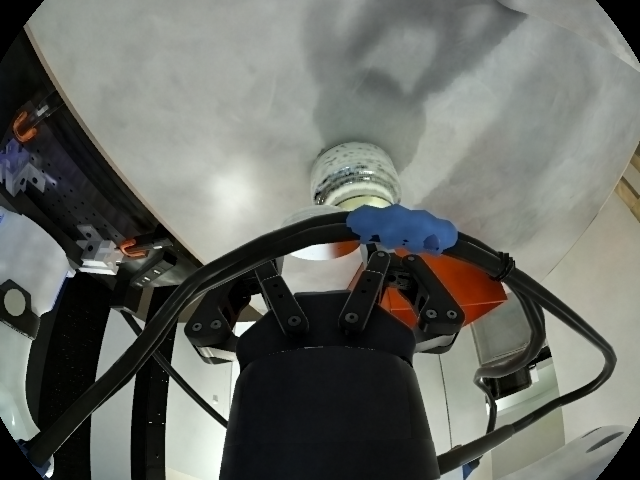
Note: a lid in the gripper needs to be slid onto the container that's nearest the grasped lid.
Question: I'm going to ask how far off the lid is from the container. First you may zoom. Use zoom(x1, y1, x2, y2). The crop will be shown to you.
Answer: zoom(190, 100, 430, 340)
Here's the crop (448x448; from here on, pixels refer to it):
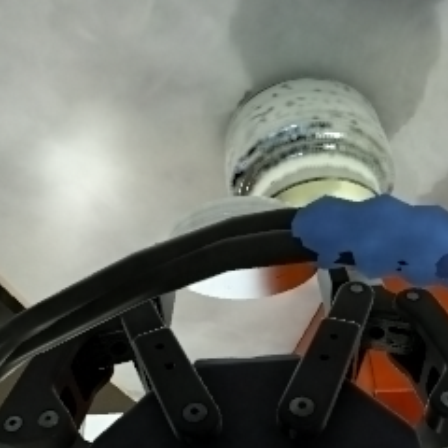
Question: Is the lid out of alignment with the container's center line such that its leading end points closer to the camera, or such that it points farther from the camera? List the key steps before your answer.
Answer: If it were straight, the lid would be seen about 51° from end-on
It's seen about 58° from end-on
Its rear end leans 58 - 51 = 7° farther from the camera, so its leading end points closer to the camera
=> closer
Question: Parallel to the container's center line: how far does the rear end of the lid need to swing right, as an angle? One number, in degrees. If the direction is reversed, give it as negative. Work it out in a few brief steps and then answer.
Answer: Leading end at (243, 240)
10 mm back along its center line: (244, 261)
If it were straight, that would be at (244, 259)
The difference has a component of 0.4 px left
At about 2.45 px/mm, that's 0.4 / 2.45 = 0.2 mm
Its rear end leans asin(0.2 / 10) = 1° that way, so its leading end points right
=> 1
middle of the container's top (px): (320, 227)
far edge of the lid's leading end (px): (252, 274)
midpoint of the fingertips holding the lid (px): (244, 256)
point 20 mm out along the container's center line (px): (327, 265)
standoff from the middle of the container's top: 4.8 mm
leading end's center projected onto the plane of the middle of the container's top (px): (243, 231)
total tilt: 8°
